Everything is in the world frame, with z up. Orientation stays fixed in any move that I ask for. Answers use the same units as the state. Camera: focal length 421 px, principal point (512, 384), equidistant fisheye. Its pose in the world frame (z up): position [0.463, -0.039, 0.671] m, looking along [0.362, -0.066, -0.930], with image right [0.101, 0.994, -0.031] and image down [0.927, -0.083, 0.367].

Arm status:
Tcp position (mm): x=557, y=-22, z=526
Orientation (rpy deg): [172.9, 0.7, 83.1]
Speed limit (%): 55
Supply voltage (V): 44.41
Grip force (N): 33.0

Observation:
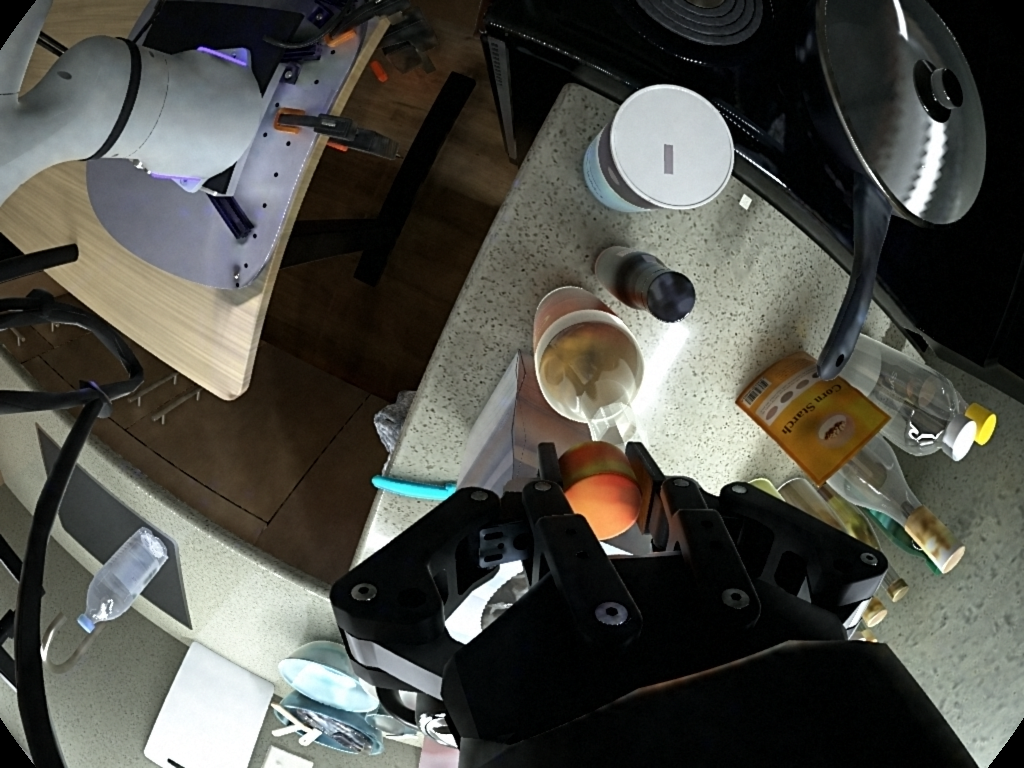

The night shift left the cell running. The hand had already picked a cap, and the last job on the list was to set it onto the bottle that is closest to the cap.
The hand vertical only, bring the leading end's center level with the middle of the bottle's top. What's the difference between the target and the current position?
x=0, y=0, z=-23
